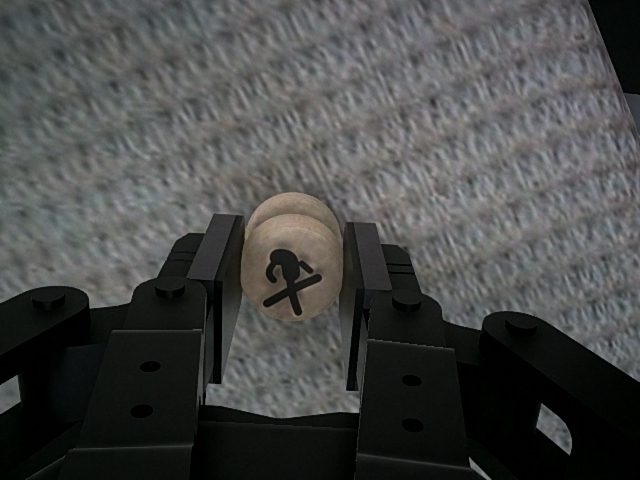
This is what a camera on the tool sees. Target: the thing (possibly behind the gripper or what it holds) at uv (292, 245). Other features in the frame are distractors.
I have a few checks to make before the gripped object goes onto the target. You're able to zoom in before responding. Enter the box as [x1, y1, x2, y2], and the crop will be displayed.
[200, 160, 390, 350]
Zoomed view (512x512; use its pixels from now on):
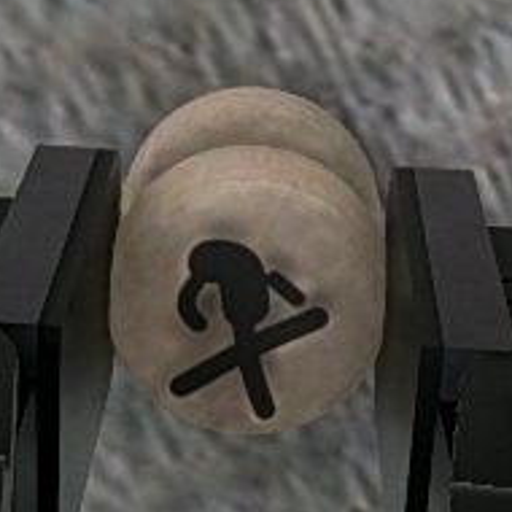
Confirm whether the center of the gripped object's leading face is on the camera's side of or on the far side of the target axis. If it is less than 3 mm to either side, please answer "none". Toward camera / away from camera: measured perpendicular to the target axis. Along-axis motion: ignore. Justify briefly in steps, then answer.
Leading end at (250, 265), target at (249, 230)
Gap along the axis ≈ 10.3 mm
Pushed straight on, it lands at (253, 234)
Its miss has a component of 3.4 px away from the camera
Scale that way ≈ 10.13 px/mm
Offset = 3.4 / 10.13 = 0.3 mm
So: none
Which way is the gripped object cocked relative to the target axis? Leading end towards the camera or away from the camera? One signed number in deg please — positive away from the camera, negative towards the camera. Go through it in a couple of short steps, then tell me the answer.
If it were straight, the gripped object would be seen about 17° from end-on
It's seen about 24° from end-on
Its rear end leans 24 - 17 = 7° away from the camera, so its leading end points towards the camera
So: -7
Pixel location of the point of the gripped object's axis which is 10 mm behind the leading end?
(246, 312)
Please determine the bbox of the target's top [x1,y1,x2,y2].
[125, 108, 372, 347]
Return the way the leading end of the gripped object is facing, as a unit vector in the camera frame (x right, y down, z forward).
[-0.01, -0.38, 0.92]
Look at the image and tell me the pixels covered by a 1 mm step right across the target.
10.5
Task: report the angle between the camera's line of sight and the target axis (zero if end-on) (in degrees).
16°
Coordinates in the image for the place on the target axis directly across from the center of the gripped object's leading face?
(246, 261)
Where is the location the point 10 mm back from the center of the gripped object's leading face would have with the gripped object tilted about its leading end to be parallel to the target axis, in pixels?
(248, 298)
